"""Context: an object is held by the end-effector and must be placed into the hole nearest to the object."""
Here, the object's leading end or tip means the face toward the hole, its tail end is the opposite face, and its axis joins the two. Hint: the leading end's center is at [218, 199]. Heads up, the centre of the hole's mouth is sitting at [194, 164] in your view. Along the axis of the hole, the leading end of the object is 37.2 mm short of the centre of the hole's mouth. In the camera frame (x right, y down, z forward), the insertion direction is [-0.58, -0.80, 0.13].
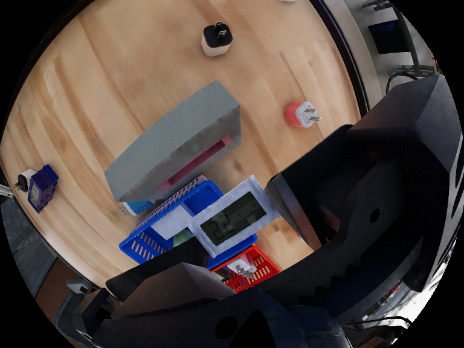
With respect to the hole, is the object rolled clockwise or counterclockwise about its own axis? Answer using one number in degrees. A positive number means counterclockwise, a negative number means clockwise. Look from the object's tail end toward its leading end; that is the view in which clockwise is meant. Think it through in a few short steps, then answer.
Across its leading end, its midline runs from [188, 220] to [252, 174]
Matched to the hole, that would run from [187, 222] to [252, 174]
So it's rolled about 7° counterclockwise
So: 7

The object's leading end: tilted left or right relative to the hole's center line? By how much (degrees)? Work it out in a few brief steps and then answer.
Leading end at [218, 199]
30 mm back along its center line: [243, 232]
If it were straight, that would be at [243, 233]
The difference has a component of 1.0 px right
At about 1.41 px/mm, that's 1.0 / 1.41 = 0.7 mm
Its tail end leans asin(0.7 / 30) = 1° that way, so its leading end points left
So: 1° left

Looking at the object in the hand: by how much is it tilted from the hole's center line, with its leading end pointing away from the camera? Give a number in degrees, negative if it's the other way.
-5

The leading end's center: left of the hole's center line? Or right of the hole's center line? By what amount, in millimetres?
0.0 mm
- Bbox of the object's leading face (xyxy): [184, 174, 252, 224]
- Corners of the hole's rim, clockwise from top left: [161, 185], [223, 138], [225, 145], [171, 186]
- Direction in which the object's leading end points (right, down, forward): [-0.59, -0.81, 0.03]
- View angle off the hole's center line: 72°
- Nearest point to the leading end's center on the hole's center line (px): [219, 200]
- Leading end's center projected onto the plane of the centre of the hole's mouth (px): [190, 157]
